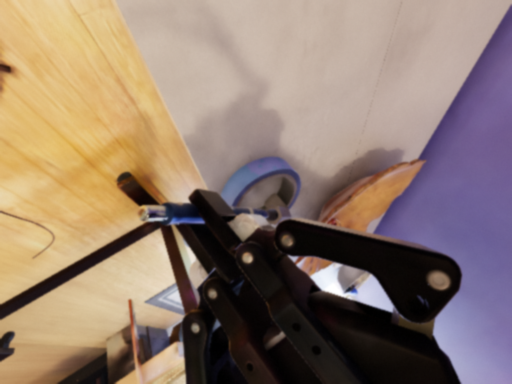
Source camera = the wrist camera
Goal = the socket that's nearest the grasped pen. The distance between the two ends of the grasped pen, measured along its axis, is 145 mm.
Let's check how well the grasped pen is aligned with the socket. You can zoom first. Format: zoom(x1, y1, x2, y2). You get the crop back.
zoom(210, 180, 310, 280)
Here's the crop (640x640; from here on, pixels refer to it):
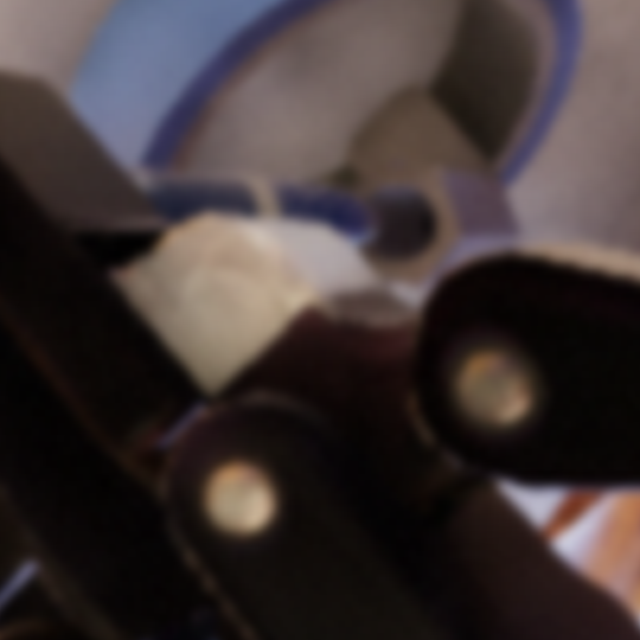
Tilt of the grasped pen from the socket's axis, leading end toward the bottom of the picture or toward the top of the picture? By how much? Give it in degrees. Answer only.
0°
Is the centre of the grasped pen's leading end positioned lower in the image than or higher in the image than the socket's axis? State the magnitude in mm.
0.0 mm
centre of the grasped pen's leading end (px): (372, 222)
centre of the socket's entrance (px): (397, 222)
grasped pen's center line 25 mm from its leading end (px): (313, 221)
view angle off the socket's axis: 18°
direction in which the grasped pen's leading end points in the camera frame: [0.39, 0.11, 0.91]
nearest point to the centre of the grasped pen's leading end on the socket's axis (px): (382, 222)
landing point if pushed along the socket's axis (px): (387, 222)
